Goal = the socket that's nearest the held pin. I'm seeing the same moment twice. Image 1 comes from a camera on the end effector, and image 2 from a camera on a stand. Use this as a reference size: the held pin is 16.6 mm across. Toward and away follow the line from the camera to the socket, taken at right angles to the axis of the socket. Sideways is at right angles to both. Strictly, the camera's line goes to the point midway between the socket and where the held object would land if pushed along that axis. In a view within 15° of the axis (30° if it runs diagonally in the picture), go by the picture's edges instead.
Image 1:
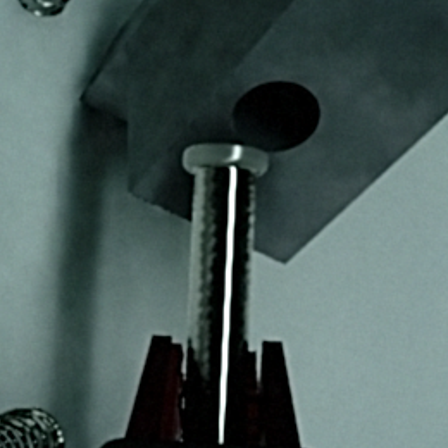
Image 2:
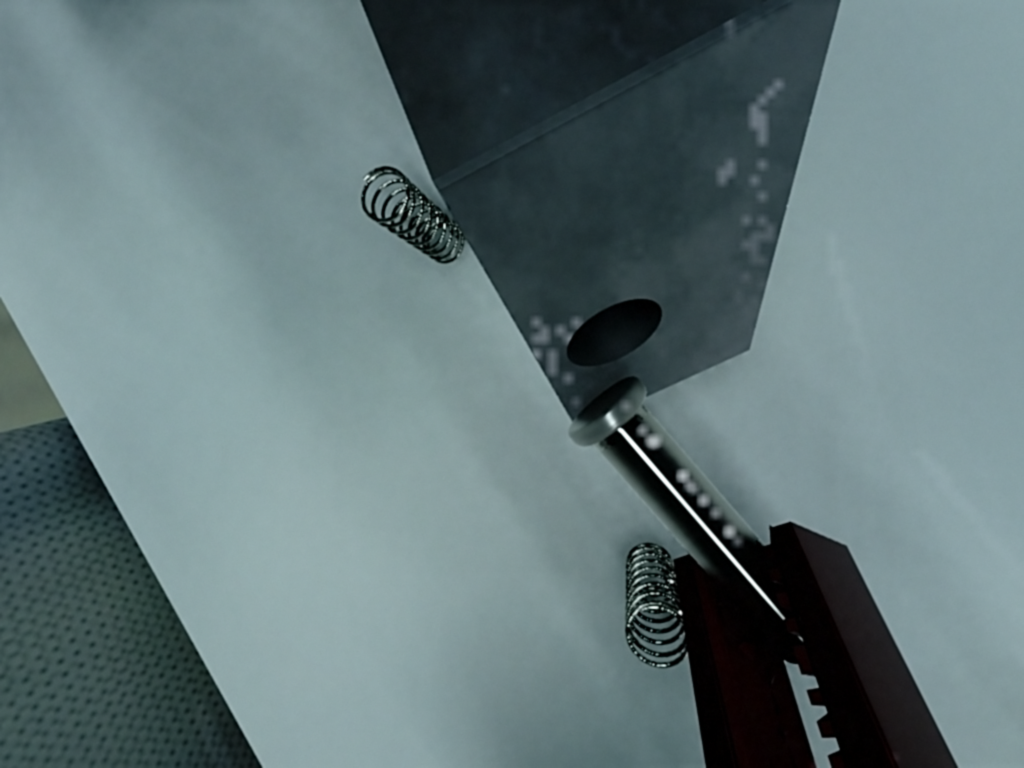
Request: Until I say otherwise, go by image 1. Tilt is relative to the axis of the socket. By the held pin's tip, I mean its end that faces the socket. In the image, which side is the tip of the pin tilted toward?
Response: Right
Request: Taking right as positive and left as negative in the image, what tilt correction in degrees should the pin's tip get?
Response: -11°
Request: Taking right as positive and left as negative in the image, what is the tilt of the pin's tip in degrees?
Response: 11°
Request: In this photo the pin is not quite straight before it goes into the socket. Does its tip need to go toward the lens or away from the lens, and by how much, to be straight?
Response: Away from the lens, 36°
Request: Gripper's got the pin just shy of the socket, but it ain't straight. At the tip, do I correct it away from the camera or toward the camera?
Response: Away
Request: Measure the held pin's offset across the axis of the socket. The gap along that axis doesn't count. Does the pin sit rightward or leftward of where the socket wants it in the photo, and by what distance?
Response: Leftward, 10.7 mm
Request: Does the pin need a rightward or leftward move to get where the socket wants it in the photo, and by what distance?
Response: Rightward, 10.7 mm
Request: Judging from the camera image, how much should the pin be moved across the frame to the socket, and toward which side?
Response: 10.7 mm toward the right
